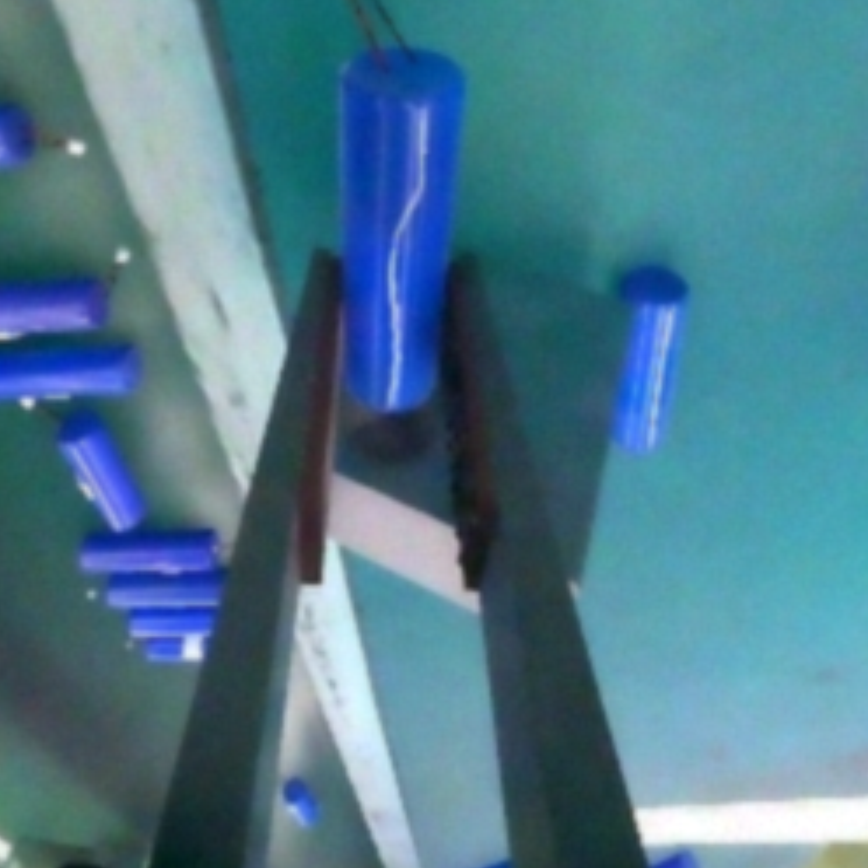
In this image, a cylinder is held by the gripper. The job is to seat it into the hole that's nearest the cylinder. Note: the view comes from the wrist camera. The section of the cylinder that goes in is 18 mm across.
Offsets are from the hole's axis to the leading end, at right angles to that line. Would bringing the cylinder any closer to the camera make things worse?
No
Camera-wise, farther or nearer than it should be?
Farther
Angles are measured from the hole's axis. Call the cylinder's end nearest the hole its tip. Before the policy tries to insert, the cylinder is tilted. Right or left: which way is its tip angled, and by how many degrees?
Right, 3 degrees
